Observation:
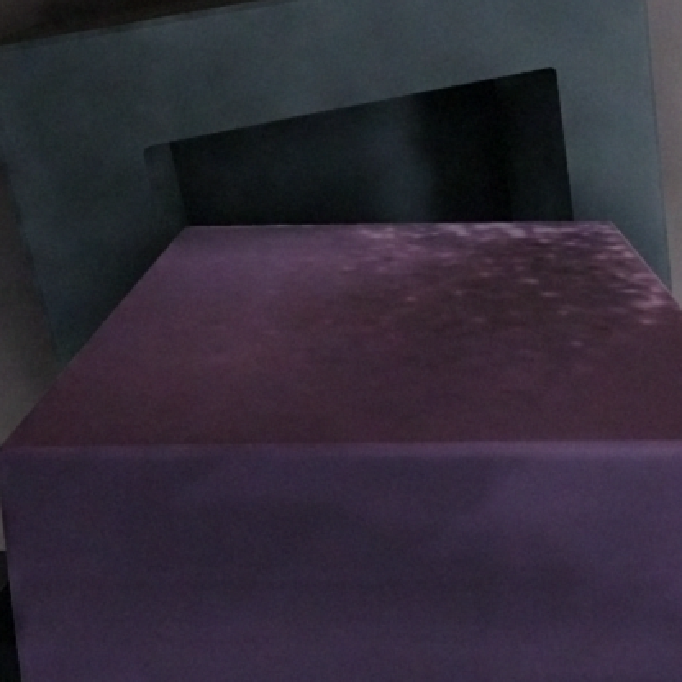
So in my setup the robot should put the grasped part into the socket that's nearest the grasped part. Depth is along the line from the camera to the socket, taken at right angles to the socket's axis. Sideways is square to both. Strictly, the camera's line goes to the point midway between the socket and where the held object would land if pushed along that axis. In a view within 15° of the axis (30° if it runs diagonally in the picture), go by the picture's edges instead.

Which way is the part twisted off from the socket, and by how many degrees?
Clockwise, 8°
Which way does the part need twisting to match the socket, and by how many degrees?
Counterclockwise, 8°
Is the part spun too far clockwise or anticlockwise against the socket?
clockwise
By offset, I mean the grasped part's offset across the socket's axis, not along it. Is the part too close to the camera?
No.
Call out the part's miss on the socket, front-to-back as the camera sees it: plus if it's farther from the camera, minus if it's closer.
+11.2 mm
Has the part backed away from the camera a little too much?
Yes
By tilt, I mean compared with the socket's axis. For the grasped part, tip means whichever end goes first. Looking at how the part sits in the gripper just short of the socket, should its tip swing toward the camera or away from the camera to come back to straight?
Its tip should swing 5° toward the camera.
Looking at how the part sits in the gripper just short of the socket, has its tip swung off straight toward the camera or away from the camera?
Its tip has swung 5° away from the camera.
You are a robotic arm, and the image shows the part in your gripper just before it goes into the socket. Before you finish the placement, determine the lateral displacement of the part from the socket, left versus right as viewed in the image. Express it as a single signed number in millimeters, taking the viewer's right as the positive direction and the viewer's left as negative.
-4.3 mm
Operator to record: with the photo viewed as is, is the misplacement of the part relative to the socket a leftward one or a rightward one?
Leftward
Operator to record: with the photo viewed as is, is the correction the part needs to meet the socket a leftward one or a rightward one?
Rightward
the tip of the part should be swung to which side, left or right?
left
